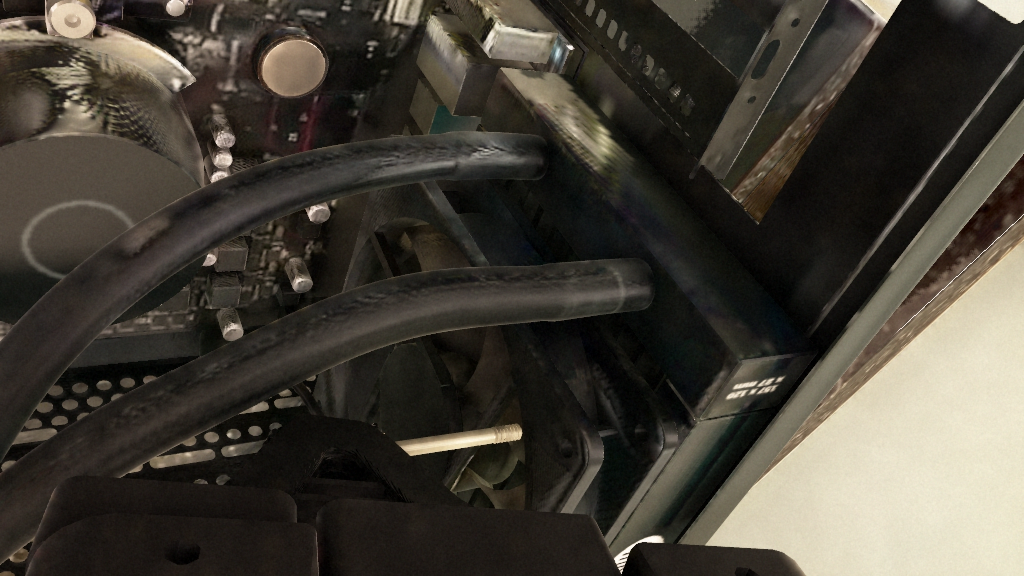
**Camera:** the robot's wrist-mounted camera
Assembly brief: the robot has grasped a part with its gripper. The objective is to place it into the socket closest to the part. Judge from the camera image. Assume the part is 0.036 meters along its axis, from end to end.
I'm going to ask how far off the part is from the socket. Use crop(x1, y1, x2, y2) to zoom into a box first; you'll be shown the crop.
crop(360, 296, 640, 576)
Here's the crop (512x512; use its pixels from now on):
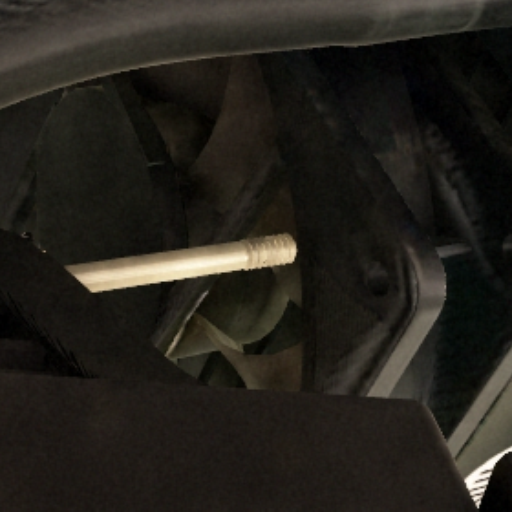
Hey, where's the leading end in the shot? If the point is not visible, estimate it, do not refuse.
(291, 247)
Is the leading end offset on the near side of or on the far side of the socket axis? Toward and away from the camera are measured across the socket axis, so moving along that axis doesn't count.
far side
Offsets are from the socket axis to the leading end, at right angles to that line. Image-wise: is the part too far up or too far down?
Too far up
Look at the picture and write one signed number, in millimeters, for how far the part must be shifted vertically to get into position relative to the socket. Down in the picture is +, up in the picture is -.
+5 mm
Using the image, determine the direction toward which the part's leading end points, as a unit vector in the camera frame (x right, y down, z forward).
[0.86, -0.04, 0.51]
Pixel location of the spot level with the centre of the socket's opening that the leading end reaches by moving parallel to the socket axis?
(356, 236)
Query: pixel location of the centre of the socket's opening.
(377, 279)
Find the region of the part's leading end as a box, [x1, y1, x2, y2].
[283, 232, 299, 262]
